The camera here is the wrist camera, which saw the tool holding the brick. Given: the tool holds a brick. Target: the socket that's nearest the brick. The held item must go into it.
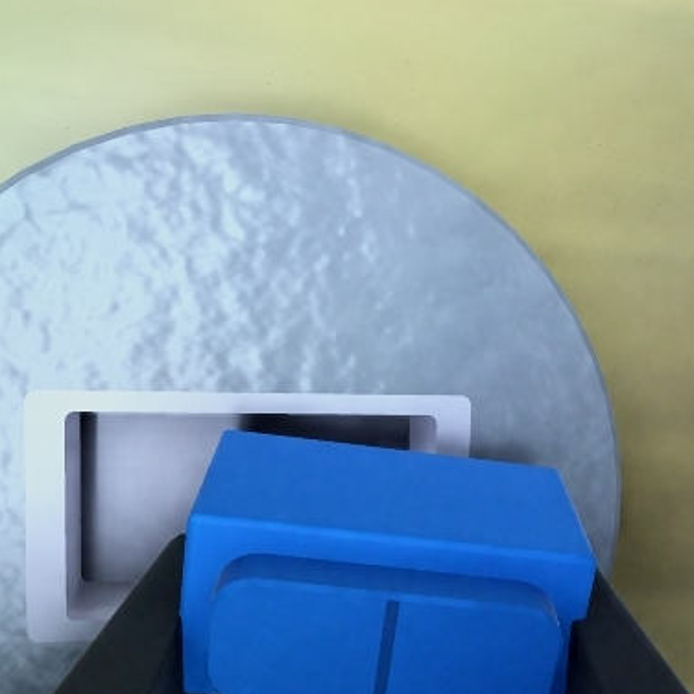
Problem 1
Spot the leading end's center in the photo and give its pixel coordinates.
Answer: [383, 524]

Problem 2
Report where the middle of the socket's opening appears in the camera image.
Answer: [256, 515]

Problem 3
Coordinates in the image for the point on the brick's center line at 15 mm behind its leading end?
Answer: [384, 601]

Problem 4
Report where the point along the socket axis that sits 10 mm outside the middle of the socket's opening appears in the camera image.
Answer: [262, 537]

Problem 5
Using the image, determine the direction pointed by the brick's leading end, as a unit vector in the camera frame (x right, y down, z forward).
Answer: [-0.07, -0.33, 0.94]

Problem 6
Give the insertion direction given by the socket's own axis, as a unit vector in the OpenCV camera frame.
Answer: [-0.23, -0.13, 0.96]

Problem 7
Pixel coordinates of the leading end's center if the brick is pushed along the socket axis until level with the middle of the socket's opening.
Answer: [367, 504]

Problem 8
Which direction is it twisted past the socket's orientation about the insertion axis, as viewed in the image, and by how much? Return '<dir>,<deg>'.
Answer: clockwise,5

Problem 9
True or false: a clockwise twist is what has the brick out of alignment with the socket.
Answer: True

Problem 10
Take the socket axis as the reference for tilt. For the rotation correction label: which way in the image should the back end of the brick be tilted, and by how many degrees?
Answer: Right, 9°

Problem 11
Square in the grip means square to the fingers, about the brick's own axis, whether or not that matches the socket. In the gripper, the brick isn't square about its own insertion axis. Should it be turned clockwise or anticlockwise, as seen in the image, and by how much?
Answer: anticlockwise, 6°

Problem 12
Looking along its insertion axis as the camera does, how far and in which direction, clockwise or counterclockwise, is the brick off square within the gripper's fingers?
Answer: It's 6° clockwise off square in the fingers.

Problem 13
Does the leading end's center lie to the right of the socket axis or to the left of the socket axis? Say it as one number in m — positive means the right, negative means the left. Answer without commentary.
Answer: 0.011

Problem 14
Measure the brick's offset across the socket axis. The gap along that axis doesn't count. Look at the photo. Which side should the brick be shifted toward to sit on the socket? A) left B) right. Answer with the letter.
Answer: A

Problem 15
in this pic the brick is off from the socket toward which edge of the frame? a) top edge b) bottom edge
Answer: a

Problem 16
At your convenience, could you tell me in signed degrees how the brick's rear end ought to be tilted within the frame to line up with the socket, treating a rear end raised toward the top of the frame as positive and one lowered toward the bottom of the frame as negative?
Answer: +12°

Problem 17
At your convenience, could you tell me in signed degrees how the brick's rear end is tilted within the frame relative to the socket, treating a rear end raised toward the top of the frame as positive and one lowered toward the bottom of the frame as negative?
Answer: -12°
